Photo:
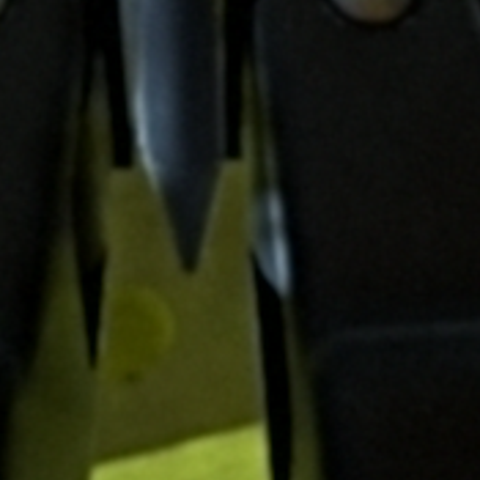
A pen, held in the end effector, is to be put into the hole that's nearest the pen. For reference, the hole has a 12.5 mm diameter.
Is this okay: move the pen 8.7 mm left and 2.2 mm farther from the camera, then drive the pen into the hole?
No. Swing the pen's rear end 14 deg closer to the camera, pivoting on its leading end. Then make that move, and slide it straight in.
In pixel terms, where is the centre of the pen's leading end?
(190, 265)
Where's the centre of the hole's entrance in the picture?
(123, 330)
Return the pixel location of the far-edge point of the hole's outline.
(121, 284)
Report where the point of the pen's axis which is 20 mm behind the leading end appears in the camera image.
(186, 134)
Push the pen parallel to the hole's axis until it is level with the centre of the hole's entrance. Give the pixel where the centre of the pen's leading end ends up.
(192, 340)
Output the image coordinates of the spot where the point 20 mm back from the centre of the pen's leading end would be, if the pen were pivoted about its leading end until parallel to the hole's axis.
(187, 169)
